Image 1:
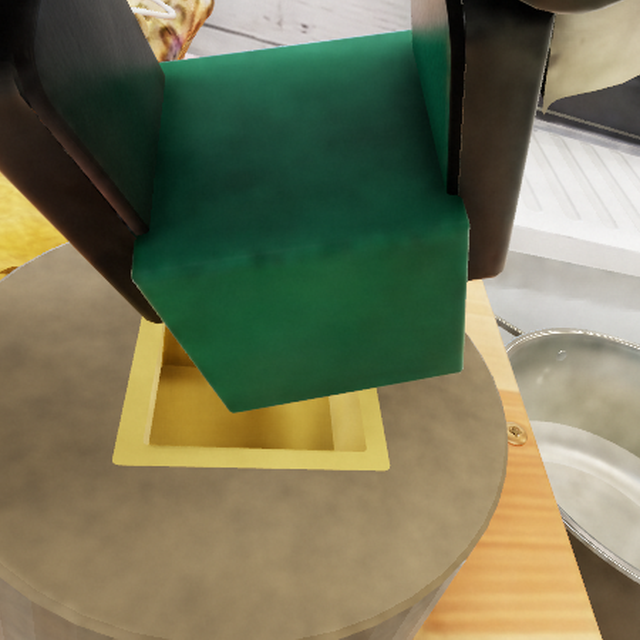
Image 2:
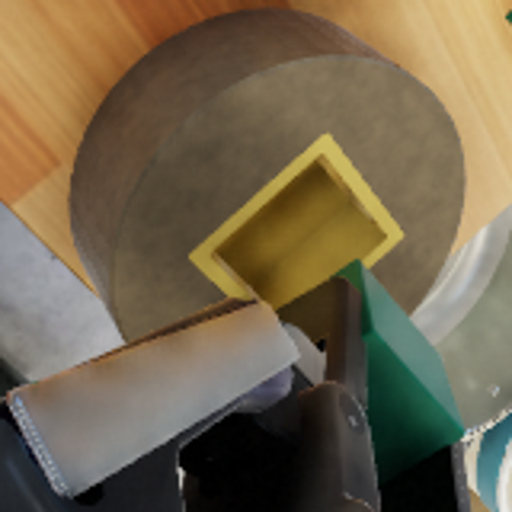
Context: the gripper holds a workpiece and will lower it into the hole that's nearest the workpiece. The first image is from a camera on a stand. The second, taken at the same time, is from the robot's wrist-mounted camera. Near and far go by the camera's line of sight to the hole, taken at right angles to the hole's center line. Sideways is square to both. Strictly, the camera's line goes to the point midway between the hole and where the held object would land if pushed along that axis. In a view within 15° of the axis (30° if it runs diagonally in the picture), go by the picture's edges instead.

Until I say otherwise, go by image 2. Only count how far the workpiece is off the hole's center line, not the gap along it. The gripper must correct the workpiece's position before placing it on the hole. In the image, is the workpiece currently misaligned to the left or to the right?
To the left

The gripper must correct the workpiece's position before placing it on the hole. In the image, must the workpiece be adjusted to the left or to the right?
To the right

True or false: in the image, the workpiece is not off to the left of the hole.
False

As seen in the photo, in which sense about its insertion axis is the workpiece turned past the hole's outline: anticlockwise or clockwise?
anticlockwise

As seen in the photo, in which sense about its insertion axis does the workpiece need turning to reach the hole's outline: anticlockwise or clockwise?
clockwise

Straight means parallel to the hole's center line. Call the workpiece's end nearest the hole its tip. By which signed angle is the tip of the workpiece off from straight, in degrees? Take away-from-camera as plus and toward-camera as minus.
+23°

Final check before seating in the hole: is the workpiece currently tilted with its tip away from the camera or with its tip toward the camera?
It is tilted with its tip 23° away from the camera.

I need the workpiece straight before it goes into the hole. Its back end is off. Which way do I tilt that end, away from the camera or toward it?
Away from the camera.

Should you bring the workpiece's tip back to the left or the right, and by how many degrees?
The left, 15°

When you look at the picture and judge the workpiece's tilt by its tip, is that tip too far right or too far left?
The tip is too far right.

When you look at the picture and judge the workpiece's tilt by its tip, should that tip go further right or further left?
The tip should go further left.

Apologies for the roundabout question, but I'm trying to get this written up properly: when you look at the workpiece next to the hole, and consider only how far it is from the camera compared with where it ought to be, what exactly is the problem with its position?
It's too far from the camera
